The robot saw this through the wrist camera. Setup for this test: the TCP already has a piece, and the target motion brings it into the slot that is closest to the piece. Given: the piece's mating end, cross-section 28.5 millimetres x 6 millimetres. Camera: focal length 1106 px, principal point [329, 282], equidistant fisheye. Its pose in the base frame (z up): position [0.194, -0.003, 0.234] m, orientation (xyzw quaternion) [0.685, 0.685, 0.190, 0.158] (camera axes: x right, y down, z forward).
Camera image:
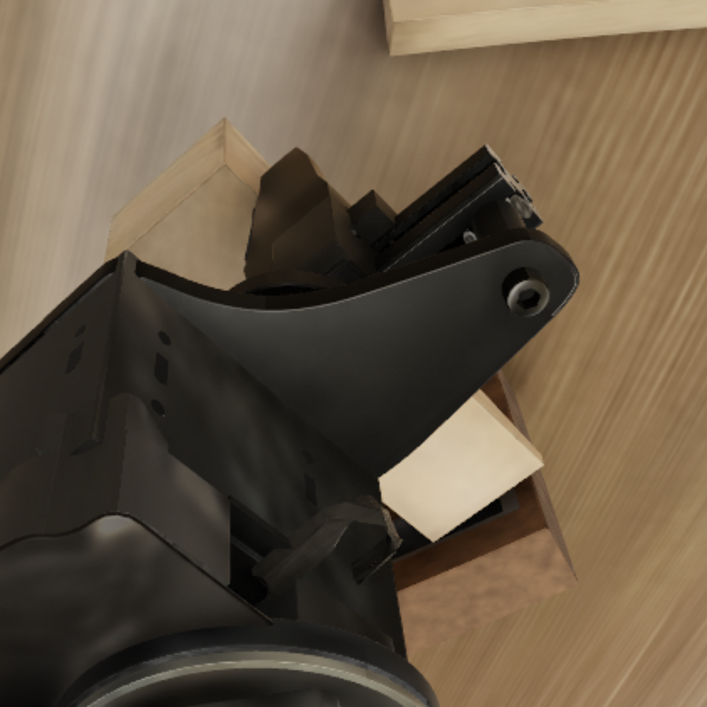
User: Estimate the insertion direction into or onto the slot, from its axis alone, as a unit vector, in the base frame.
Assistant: [0.88, 0.48, 0.00]
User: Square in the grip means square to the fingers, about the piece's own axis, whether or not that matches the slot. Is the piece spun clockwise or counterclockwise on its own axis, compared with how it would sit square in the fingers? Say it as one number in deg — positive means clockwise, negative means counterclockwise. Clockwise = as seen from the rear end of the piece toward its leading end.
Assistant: 0
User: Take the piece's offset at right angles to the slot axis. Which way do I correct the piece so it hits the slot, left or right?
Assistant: left
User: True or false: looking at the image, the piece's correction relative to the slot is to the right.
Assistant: False
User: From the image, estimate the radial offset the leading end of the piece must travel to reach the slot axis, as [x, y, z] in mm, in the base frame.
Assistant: [7.6, -14.0, -8.6]
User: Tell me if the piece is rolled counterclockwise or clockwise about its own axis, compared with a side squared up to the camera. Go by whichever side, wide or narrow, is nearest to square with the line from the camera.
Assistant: clockwise
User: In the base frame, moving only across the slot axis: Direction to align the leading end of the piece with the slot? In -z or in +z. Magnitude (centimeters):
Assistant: -z, 0.86 cm
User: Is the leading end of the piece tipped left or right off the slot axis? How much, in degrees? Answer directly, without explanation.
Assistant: right, 13 degrees
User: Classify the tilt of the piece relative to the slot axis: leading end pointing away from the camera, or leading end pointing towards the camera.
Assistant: towards
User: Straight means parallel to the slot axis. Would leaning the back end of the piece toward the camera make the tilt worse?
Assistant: No
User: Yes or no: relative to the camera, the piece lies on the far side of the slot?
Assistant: No
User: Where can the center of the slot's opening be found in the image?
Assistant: [427, 526]
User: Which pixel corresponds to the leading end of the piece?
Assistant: [488, 501]
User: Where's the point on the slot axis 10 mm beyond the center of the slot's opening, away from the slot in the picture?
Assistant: [407, 495]
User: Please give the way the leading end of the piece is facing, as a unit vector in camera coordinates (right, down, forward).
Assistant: [0.66, 0.65, 0.37]
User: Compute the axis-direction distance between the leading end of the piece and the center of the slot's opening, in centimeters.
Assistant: 0.71 cm
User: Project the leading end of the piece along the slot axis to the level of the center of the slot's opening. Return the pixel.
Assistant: [501, 523]
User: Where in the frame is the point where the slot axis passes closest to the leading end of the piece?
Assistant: [413, 504]
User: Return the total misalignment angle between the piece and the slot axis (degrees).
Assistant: 14 degrees
